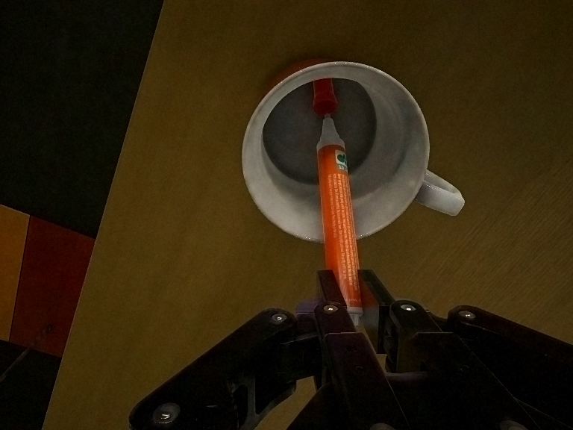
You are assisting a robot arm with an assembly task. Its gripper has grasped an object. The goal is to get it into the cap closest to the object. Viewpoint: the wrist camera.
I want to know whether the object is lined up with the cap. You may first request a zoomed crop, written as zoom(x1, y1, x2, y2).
zoom(290, 90, 390, 190)
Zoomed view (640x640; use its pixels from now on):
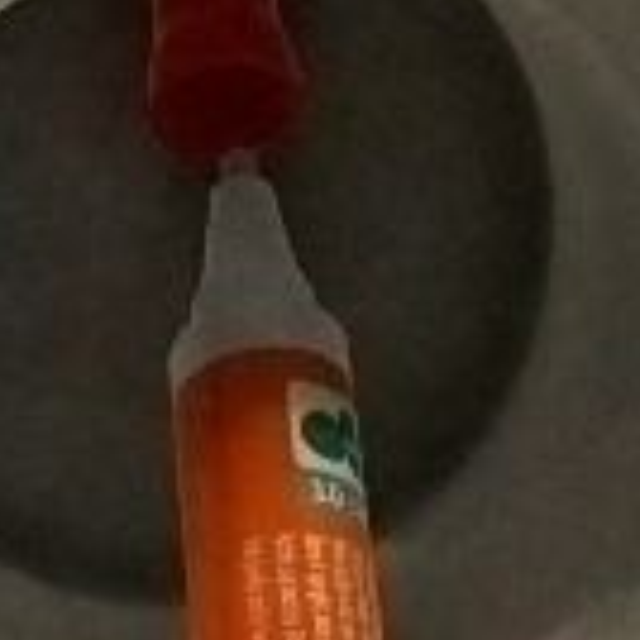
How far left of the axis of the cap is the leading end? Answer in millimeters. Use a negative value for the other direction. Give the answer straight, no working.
-0.7
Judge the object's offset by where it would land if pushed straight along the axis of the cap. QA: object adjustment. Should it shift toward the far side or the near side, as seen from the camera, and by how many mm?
Near side, 1.9 mm
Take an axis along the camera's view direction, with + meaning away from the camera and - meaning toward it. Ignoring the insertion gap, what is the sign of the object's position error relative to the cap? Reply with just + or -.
+
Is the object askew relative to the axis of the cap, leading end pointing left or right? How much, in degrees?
0°
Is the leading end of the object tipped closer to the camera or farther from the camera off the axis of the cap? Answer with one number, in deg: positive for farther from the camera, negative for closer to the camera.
+4
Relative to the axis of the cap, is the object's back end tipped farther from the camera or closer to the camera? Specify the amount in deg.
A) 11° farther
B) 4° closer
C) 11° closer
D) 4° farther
B
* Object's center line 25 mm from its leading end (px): [257, 357]
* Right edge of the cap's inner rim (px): [290, 100]
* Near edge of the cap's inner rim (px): [220, 65]
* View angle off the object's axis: 47°
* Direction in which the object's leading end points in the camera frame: [-0.02, -0.89, 0.46]
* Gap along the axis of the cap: 4.4 mm
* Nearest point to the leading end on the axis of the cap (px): [229, 145]
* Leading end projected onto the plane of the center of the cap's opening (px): [233, 121]
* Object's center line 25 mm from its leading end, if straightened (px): [260, 367]
